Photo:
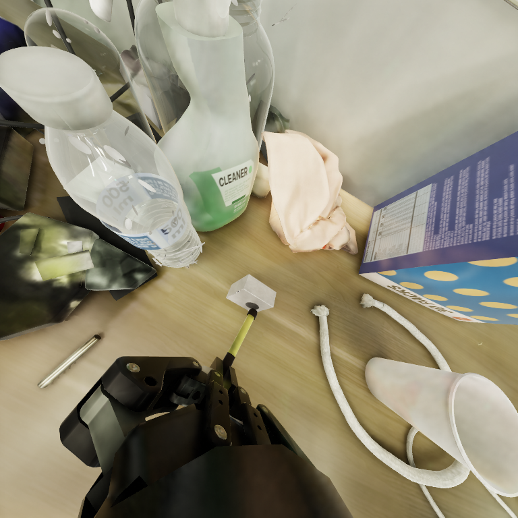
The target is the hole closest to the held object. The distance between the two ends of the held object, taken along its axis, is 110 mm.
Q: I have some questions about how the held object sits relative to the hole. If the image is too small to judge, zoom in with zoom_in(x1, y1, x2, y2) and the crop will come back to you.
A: zoom_in(200, 280, 300, 380)
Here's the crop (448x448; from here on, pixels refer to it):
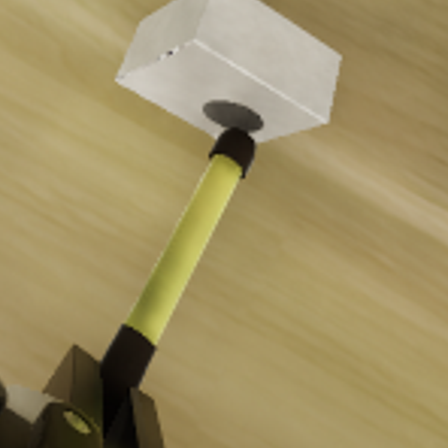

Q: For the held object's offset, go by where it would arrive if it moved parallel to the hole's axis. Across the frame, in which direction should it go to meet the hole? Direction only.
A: left

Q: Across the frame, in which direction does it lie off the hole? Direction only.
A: right

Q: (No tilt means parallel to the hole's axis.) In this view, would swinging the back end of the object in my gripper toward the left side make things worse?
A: Yes

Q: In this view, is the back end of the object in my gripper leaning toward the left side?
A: Yes

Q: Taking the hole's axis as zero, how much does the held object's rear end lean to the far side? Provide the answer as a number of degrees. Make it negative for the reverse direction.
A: -4.1

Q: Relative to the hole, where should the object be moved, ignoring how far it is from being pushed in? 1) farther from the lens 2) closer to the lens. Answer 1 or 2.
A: 2

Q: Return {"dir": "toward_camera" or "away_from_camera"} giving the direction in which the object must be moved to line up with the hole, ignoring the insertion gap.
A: {"dir": "toward_camera"}

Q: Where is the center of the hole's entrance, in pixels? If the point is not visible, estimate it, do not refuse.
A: (233, 116)

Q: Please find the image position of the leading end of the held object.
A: (241, 138)

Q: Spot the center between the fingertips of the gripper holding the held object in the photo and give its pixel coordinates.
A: (84, 417)

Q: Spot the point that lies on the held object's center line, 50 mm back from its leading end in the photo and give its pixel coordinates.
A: (134, 310)

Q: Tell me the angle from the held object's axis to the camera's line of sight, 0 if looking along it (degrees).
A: 65.0°

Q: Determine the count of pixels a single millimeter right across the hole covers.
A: 3.6

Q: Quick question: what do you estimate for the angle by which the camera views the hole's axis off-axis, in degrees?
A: 66.9°

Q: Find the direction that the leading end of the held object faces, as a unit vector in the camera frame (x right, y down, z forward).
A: [0.48, -0.58, 0.66]

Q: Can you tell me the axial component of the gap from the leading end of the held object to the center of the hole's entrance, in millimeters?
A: 3.4 mm

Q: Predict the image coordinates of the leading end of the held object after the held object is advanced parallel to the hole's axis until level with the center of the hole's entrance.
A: (244, 127)

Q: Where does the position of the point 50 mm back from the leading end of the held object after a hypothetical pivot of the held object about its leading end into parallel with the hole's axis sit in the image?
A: (184, 338)

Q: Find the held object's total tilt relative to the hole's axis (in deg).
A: 15.5°
